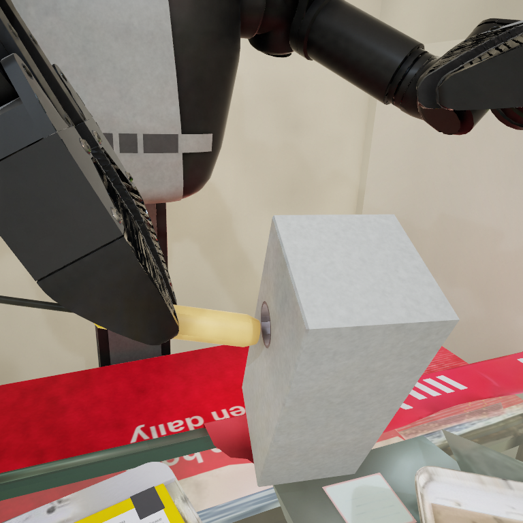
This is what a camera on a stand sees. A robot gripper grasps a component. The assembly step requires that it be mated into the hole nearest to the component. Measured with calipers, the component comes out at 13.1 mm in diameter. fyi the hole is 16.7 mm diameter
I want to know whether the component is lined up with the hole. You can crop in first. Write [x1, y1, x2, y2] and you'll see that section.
[180, 240, 330, 390]
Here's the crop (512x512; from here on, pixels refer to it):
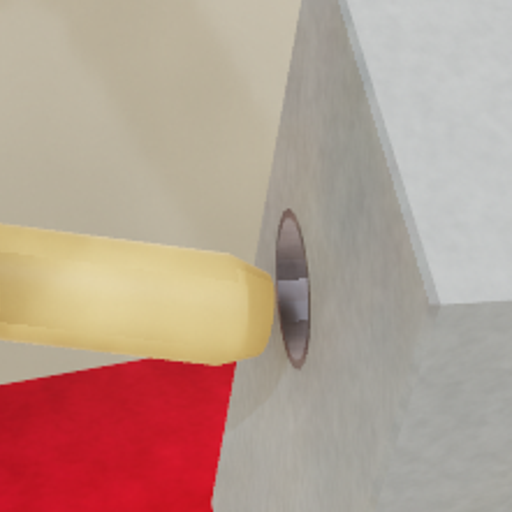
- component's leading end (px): (260, 314)
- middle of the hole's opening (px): (292, 288)
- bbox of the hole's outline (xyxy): [277, 218, 308, 359]
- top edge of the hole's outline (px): (287, 217)
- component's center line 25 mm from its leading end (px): (53, 288)
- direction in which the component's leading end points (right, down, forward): [0.94, 0.17, 0.29]
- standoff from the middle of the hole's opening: 3.8 mm
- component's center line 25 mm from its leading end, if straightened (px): (48, 327)
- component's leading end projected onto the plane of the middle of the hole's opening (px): (291, 312)
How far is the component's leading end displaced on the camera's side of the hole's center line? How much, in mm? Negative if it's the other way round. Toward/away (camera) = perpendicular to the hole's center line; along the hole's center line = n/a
-1.1
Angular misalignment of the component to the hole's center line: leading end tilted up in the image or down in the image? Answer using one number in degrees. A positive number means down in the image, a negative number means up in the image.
10
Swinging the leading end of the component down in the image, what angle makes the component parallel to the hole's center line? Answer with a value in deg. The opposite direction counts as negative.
-10
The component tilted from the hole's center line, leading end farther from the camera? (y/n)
yes
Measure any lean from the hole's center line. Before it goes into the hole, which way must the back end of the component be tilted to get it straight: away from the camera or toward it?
The back end must be tilted 7° away from the camera.
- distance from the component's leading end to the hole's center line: 3.0 mm
